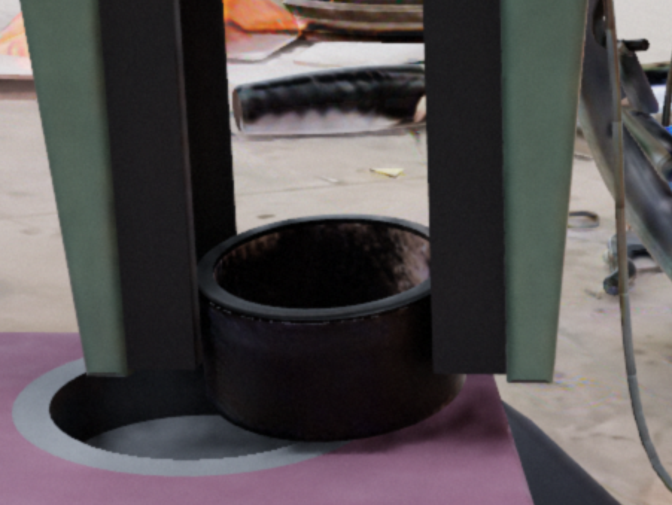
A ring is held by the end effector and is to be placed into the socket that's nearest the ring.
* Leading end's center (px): [335, 377]
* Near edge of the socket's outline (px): [192, 459]
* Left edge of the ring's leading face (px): [206, 387]
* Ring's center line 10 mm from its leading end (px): [329, 296]
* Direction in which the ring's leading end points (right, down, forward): [0.07, 0.93, 0.37]
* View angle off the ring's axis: 63 degrees
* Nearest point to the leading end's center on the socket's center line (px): [198, 374]
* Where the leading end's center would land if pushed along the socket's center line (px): [335, 402]
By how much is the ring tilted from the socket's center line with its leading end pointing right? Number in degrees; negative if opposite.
+5
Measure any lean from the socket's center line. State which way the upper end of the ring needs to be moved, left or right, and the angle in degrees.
Right, 5 degrees
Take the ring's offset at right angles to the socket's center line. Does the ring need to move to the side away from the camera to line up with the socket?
Yes
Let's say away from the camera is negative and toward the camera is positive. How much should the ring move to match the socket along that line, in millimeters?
-1 mm
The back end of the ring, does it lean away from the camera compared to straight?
No
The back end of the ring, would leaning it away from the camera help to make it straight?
Yes
